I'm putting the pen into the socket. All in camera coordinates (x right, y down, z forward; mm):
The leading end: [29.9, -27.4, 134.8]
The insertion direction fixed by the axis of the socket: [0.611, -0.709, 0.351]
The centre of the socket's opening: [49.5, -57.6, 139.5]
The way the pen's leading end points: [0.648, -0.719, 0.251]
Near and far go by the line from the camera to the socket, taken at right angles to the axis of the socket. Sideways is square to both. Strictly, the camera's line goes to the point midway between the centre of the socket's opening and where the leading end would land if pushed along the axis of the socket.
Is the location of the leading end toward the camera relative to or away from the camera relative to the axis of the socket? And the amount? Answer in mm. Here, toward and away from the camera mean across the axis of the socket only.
Away, 8.2 mm
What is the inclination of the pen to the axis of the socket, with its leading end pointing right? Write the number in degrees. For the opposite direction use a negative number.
1
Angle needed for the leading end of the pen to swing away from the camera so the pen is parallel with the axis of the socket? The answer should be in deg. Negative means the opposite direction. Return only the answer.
6
